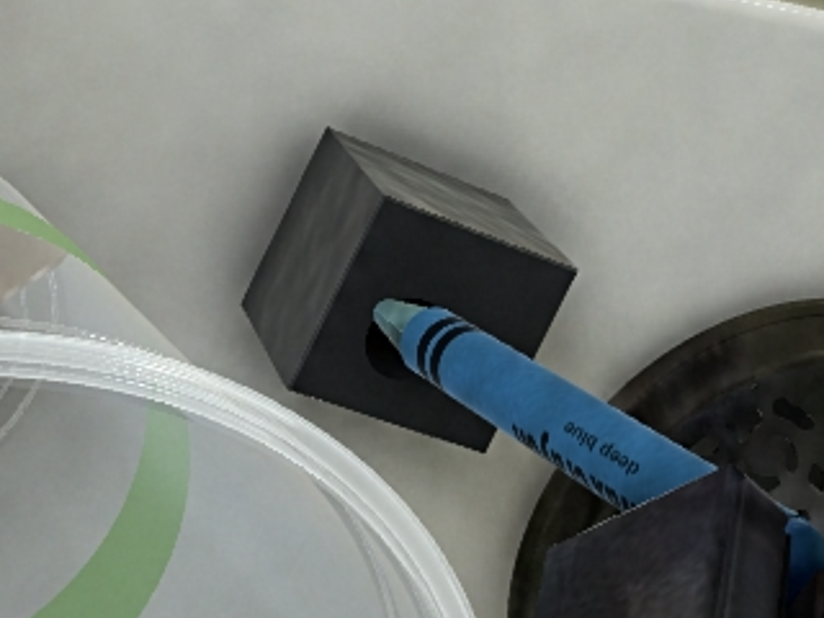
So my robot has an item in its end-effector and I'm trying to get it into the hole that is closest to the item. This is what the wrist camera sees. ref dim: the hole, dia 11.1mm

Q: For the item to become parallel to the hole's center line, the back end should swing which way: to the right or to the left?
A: Left
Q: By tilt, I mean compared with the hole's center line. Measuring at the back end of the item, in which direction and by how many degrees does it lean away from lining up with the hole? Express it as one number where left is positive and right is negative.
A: -8°
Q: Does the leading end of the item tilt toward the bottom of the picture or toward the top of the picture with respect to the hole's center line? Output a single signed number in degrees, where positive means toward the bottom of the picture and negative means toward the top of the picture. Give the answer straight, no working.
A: 7
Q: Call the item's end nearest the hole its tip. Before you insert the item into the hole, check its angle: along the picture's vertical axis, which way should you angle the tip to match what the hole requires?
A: Up
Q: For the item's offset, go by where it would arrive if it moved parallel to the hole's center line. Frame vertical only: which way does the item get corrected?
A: Toward the bottom
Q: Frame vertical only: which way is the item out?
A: Toward the top
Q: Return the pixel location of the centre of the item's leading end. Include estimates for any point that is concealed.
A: (384,311)
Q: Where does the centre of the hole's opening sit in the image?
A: (407,339)
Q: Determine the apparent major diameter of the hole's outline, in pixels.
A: 88 px
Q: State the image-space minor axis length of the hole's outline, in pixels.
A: 75 px
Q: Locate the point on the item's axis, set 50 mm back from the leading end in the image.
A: (600,447)
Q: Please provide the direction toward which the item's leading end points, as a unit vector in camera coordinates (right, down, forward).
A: [-0.45, -0.13, 0.88]
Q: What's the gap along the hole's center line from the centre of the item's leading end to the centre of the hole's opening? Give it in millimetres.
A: 7.5 mm
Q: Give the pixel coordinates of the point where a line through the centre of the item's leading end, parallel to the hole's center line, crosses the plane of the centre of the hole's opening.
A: (367,287)
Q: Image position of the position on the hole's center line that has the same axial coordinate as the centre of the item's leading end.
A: (425,365)
